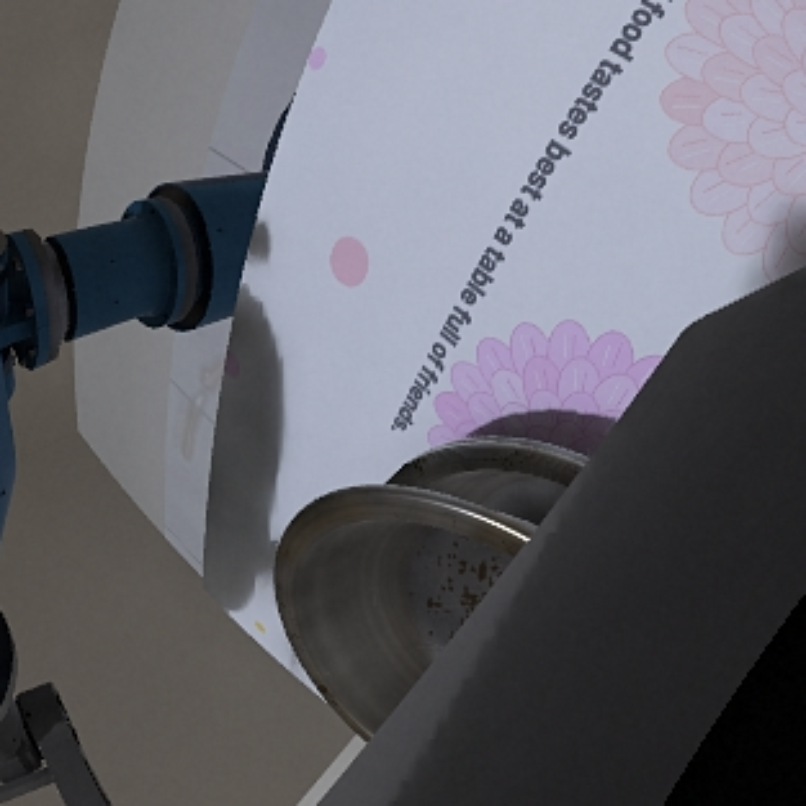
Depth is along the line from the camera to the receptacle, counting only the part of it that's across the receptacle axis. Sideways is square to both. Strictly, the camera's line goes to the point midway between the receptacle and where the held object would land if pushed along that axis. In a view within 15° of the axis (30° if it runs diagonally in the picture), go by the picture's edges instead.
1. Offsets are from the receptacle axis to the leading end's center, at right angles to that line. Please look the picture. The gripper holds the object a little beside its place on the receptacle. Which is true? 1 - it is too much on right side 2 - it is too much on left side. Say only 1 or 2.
2
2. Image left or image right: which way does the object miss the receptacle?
Image left
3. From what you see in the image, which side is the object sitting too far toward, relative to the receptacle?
The left
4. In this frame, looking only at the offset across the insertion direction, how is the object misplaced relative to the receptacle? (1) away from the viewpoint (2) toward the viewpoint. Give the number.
2
